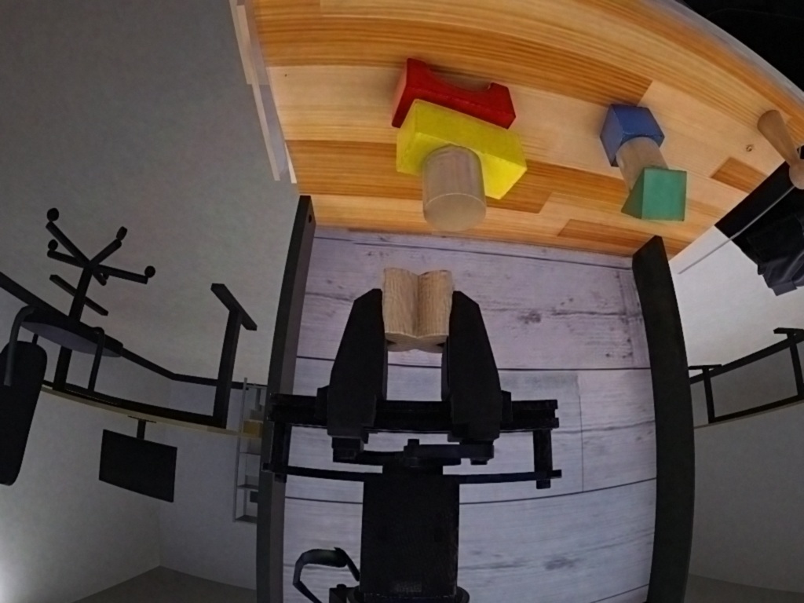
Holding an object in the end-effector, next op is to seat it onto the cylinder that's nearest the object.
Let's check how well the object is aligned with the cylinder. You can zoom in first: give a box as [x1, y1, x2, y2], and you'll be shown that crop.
[300, 180, 530, 410]
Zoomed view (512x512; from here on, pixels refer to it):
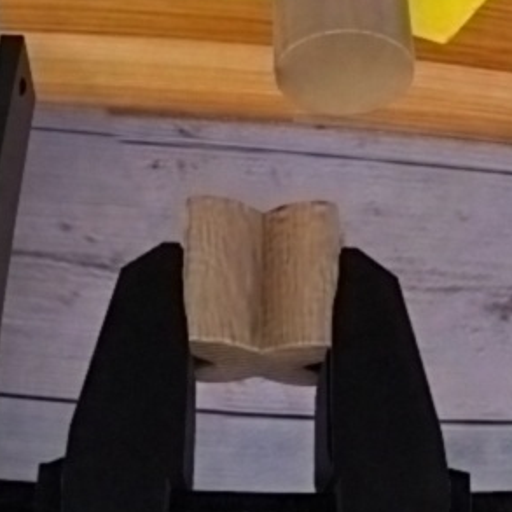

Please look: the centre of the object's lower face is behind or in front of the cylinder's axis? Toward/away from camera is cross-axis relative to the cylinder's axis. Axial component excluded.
in front

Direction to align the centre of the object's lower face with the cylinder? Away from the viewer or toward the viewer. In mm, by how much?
away, 4 mm

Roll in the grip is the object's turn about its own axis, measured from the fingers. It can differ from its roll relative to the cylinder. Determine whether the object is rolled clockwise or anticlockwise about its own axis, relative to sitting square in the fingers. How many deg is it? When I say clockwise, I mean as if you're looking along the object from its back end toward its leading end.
0°

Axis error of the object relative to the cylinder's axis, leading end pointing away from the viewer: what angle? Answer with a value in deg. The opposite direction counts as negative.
0

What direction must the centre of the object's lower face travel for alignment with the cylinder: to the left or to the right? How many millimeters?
right, 16 mm

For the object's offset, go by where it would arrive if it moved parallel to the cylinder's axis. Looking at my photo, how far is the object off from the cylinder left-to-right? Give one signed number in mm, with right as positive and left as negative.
-16 mm

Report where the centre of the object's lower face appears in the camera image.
[261, 230]

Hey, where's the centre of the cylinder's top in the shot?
[345, 76]

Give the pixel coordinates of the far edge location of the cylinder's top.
[343, 116]

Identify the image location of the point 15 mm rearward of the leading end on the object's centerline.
[259, 310]

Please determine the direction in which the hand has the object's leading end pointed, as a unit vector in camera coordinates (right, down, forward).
[0.04, -0.92, 0.38]

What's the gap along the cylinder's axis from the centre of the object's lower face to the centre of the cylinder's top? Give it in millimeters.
36 mm

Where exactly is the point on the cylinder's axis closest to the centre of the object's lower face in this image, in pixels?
[351, 238]

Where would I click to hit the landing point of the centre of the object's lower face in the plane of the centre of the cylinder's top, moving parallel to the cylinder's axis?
[263, 67]

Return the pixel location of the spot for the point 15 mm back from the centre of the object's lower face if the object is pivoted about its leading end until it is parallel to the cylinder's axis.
[259, 310]
